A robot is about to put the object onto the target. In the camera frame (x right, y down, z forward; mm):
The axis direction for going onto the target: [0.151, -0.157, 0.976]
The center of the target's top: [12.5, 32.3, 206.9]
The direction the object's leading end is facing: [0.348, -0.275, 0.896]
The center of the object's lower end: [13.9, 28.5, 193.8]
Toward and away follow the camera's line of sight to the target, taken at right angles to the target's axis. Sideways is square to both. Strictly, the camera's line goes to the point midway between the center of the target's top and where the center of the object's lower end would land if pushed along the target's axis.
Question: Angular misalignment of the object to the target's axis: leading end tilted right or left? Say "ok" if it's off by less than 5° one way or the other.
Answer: Right
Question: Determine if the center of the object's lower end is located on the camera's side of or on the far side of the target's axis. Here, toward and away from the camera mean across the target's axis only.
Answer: Camera's side
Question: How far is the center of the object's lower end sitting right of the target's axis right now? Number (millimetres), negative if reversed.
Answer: 2
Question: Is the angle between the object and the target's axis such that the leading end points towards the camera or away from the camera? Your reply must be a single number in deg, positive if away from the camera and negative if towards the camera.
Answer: -10
